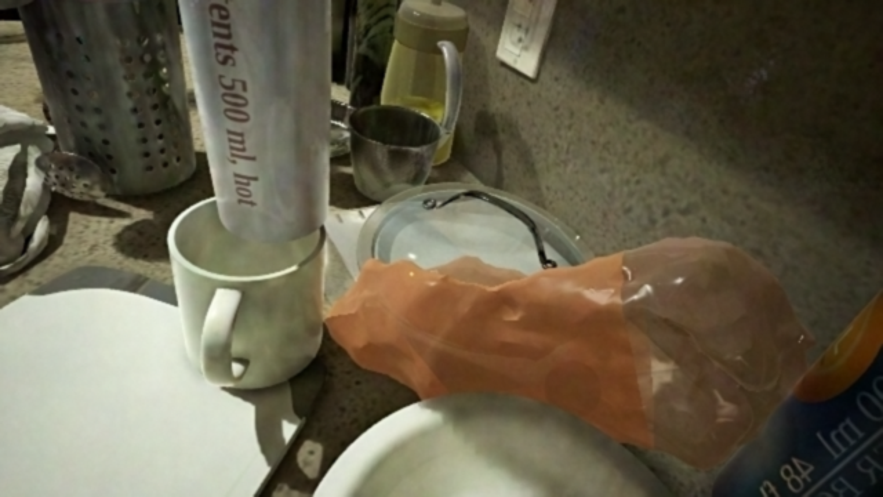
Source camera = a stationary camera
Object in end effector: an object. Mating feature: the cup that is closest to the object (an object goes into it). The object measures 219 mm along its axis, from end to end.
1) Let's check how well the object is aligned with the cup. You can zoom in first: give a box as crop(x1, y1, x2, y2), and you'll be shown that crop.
crop(80, 0, 520, 440)
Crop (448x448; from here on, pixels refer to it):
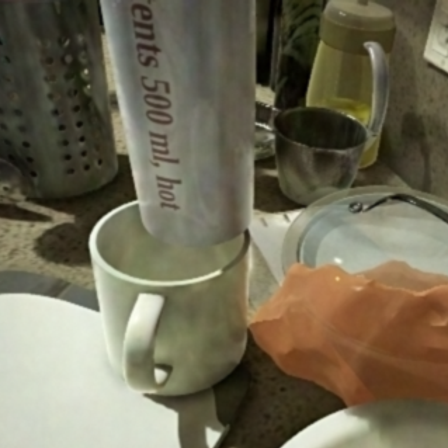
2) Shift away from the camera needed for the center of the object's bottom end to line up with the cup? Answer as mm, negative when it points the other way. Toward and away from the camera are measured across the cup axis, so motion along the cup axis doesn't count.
-19.4
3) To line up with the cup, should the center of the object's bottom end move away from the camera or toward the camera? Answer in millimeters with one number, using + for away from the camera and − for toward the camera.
-19.4
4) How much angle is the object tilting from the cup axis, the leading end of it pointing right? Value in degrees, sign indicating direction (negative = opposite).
3
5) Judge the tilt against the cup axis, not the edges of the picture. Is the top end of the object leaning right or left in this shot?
Left.
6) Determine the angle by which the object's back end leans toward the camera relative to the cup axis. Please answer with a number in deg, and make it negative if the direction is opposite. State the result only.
3
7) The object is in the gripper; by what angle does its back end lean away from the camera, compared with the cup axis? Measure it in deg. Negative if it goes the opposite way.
-3
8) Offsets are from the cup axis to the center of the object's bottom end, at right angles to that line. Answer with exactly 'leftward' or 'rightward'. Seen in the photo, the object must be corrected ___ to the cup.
leftward
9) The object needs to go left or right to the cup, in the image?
Left
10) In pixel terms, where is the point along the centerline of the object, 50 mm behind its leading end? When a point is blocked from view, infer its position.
(193, 145)
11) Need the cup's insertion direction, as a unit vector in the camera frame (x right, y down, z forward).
[-0.17, 0.78, 0.60]
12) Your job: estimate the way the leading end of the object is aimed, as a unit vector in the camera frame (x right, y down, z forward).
[-0.14, 0.75, 0.65]
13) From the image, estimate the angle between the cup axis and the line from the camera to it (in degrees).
53°
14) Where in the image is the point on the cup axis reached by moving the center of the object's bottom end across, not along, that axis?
(173, 231)
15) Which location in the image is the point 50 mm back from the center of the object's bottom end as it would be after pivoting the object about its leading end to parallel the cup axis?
(196, 143)
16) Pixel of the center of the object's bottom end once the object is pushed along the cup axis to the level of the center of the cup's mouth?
(198, 217)
